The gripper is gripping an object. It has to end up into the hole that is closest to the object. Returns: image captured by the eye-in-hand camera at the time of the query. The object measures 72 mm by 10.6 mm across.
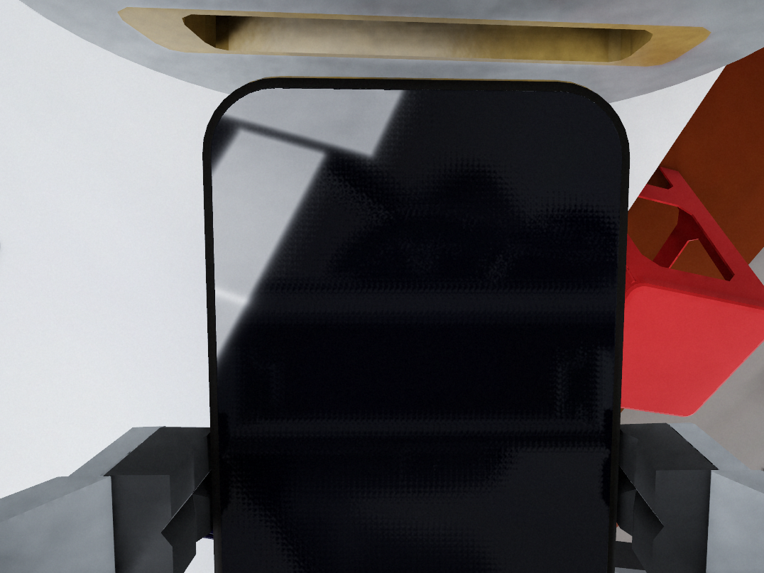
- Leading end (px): [419, 82]
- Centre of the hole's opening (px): [422, 40]
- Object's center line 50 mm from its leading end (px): [418, 365]
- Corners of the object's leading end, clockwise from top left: [239, 71], [595, 77], [576, 91], [261, 86]
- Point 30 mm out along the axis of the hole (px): [420, 218]
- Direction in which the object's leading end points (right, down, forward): [0.01, -1.00, -0.07]
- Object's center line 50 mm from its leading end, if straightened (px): [416, 370]
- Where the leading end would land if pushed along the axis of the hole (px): [420, 44]

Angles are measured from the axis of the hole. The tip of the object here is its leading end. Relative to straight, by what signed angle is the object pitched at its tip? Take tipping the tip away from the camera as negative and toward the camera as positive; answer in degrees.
+3°

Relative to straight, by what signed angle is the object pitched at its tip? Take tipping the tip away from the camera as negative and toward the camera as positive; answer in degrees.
+3°

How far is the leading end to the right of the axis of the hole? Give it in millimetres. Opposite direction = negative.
0

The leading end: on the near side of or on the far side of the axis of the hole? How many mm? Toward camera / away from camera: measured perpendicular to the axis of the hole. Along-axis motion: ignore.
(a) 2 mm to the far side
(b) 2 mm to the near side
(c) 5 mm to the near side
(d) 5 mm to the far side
a

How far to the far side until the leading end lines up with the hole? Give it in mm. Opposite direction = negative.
-2

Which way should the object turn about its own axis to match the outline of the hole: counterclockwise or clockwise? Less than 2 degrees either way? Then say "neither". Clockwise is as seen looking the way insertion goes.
neither
